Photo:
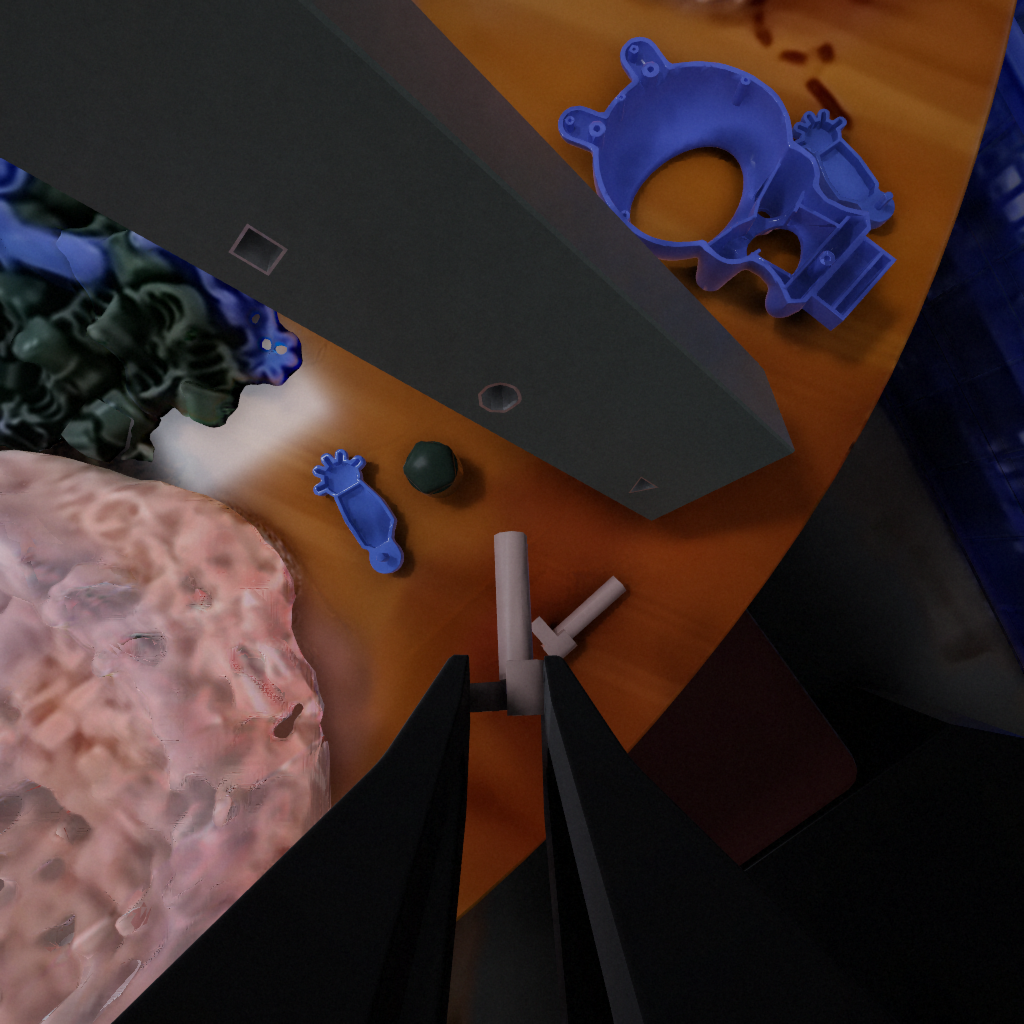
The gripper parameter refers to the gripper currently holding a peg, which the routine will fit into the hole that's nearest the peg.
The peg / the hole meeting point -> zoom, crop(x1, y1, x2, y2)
crop(250, 370, 730, 850)
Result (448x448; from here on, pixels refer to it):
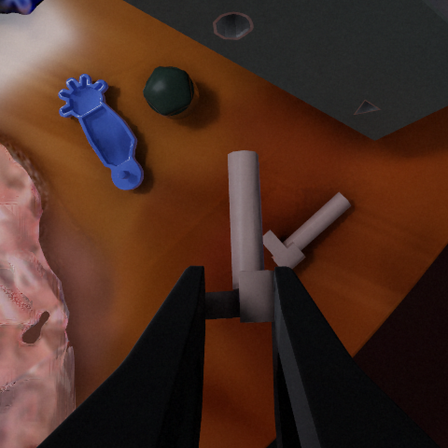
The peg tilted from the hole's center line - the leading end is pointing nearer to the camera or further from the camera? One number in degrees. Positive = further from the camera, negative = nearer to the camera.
-12
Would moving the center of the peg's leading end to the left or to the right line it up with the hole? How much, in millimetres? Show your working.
Leading end at [242, 155], hole at [232, 26]
Gap along the axis ≈ 32.5 mm
Pushed straight in, it lands at [233, 34]
Its miss has a component of 0.3 px to the right
Scale that way ≈ 4.31 px/mm
Offset = 0.3 / 4.31 = 0.1 mm
Answer: left, 0.1 mm
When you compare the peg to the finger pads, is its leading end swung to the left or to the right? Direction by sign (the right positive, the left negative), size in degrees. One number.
-3
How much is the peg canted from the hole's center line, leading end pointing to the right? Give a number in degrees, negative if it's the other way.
+2
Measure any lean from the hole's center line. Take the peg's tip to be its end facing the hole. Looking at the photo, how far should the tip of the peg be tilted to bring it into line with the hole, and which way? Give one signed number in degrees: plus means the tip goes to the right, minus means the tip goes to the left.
-2°
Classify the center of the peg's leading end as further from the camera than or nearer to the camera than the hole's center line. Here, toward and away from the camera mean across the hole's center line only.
further
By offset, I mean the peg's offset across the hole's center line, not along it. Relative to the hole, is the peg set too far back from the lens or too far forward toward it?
Too far back from the lens, 2.7 mm.
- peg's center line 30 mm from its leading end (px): [249, 308]
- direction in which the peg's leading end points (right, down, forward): [-0.04, -0.94, 0.33]
